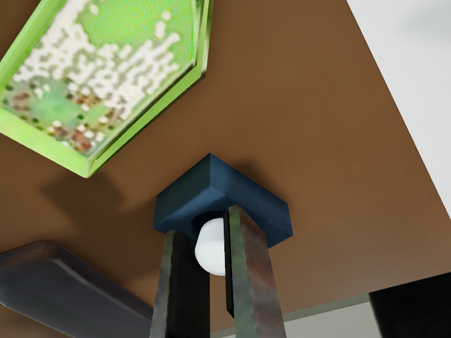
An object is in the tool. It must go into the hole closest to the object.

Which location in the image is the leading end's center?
[224, 237]
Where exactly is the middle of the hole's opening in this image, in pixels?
[216, 226]
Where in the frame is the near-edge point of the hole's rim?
[215, 210]
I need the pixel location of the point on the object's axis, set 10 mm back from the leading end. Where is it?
[221, 253]
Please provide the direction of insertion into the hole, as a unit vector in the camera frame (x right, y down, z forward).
[-0.03, -0.72, 0.69]
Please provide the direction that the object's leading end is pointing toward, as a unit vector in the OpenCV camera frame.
[0.13, -0.50, 0.86]
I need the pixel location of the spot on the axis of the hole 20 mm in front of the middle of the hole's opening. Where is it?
[216, 267]
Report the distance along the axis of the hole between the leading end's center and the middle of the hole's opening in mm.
6.2 mm
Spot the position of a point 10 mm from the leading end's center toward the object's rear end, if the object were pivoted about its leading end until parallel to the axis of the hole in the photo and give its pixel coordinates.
[224, 258]
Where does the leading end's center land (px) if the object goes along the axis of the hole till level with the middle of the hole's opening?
[224, 226]
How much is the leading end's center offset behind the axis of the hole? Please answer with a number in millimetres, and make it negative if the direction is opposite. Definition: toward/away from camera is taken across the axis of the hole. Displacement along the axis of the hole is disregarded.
-0.3
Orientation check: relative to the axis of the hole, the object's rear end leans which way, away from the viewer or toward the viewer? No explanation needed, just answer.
toward
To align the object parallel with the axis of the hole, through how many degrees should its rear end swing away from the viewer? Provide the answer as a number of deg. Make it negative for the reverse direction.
16
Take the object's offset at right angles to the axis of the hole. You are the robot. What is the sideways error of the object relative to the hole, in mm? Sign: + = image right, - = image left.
+3.5 mm
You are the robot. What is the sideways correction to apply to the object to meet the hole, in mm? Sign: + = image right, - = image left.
-3.5 mm
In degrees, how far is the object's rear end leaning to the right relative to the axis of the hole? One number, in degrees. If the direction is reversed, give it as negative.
-9
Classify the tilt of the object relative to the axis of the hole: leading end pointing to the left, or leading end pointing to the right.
right
